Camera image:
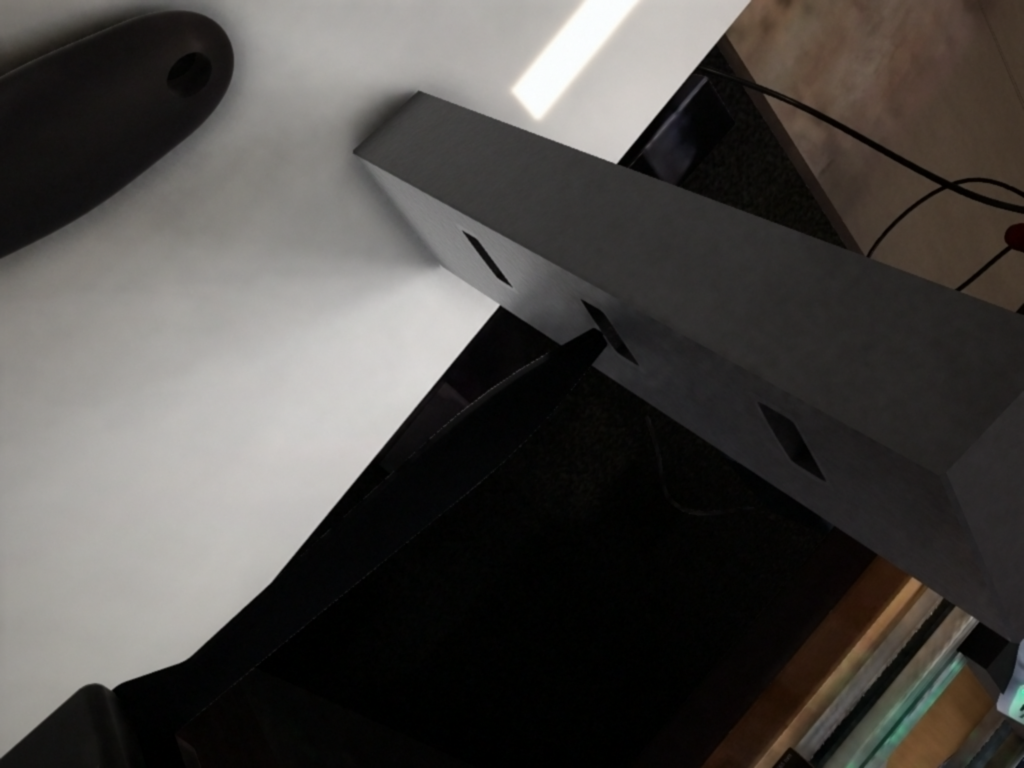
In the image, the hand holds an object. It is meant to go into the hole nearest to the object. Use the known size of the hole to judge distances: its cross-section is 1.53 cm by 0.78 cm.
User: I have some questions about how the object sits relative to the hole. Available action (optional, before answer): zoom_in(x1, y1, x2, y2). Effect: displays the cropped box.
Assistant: zoom_in(430, 240, 660, 470)
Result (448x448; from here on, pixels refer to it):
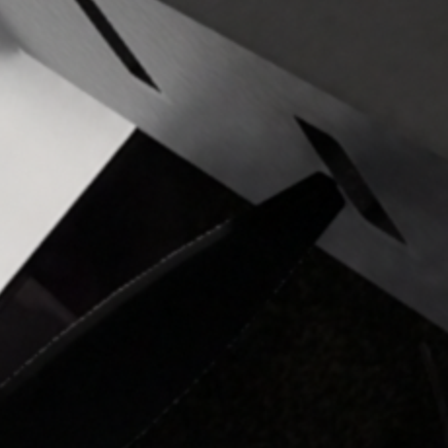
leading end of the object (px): (334, 186)
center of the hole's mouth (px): (349, 180)
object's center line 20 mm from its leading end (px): (170, 328)
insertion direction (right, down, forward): [0.71, -0.69, 0.11]
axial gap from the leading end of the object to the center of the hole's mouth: 1.4 mm
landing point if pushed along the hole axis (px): (344, 175)
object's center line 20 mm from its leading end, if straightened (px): (178, 338)
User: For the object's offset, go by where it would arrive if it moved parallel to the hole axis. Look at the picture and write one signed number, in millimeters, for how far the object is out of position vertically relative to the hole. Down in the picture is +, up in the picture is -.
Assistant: -0.6 mm
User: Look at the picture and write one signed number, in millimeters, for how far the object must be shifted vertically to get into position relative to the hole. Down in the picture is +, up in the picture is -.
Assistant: +0.6 mm
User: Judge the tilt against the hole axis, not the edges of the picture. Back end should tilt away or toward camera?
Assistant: away
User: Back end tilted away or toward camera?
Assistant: toward
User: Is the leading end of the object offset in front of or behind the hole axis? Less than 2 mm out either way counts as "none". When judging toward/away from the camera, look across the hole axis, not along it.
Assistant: none
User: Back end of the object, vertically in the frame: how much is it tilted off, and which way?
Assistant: 3°, up
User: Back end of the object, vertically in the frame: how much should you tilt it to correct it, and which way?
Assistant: 3°, down
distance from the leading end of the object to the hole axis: 0.7 mm
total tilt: 4 degrees
